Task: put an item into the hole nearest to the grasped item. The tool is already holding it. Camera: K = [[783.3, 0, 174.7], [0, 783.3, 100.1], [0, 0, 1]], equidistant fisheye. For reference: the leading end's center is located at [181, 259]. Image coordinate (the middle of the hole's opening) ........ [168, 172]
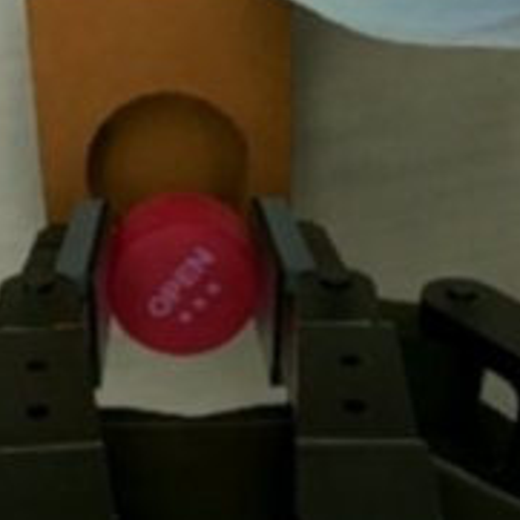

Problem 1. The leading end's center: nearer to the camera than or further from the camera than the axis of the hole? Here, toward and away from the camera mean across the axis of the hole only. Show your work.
Leading end at [181, 259], hole at [168, 172]
Gap along the axis ≈ 14.5 mm
Pushed straight in, it lands at [179, 228]
Its miss has a component of 57.3 px further from the camera
Scale that way ≈ 4.3 px/mm
Offset = 57.3 / 4.3 = 13.3 mm
Answer: Further

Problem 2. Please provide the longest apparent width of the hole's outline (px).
165

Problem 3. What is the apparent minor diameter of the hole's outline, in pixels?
153

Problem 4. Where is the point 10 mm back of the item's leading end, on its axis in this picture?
[182, 282]

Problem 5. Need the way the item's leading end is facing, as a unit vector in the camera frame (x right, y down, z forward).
[-0.01, -0.23, 0.97]

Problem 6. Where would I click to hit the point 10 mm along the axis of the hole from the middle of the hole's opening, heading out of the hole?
[168, 190]
